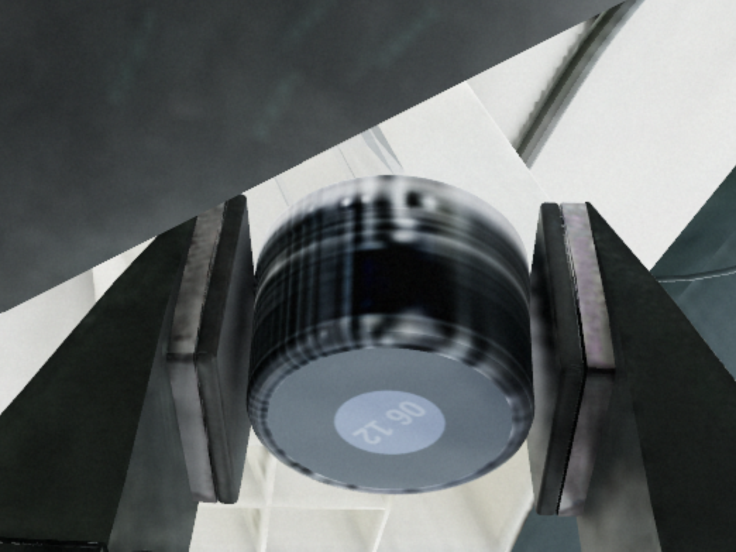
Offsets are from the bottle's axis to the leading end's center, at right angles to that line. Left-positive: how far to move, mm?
5.4 mm
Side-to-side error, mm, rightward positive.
5.4 mm
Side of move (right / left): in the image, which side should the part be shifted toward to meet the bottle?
Left
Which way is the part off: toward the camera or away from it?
Toward the camera, 2.9 mm.
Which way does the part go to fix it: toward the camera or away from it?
Away from the camera, 2.9 mm.
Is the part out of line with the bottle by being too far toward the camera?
Yes
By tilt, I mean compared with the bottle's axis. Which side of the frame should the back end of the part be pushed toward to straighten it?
Right
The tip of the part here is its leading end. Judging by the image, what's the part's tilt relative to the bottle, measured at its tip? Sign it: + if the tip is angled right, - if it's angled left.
23°
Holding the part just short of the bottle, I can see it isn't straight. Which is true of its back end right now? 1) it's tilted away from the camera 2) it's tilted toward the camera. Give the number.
2
